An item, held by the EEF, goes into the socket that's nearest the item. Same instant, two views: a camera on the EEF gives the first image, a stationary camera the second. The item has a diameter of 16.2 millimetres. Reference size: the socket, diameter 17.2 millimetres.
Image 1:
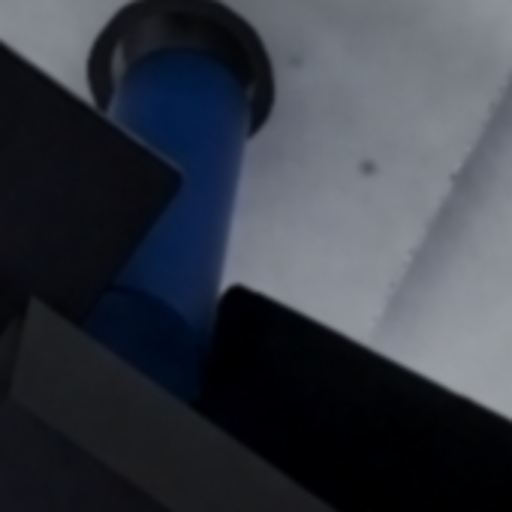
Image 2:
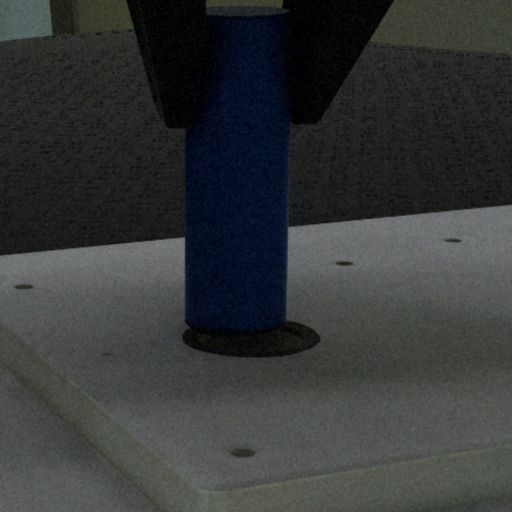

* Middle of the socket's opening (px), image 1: [181, 77]
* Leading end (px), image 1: [182, 108]
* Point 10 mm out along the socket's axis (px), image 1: [170, 119]
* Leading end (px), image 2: [235, 323]
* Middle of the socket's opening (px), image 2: [250, 336]
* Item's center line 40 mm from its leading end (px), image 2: [238, 72]
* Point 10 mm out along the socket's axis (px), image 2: [251, 276]
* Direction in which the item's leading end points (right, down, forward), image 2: [0.01, 0.95, 0.31]
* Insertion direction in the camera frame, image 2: [0.01, 0.96, 0.29]
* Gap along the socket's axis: 1.7 mm
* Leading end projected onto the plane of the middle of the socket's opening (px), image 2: [235, 333]
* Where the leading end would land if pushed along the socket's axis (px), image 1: [184, 101]
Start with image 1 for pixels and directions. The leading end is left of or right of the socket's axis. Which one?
Right
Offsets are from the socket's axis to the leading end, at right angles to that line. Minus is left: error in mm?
1.0 mm
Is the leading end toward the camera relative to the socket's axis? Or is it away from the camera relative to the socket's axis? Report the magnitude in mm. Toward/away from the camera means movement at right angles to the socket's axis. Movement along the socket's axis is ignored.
Away, 2.9 mm
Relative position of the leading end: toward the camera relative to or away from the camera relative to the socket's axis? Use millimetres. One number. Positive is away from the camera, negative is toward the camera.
2.9
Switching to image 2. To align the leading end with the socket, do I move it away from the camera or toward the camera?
Toward
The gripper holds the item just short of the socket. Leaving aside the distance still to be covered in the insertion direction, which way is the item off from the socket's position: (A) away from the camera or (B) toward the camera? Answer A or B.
A
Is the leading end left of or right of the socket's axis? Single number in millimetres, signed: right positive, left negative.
-2.5
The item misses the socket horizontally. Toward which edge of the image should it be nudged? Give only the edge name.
right
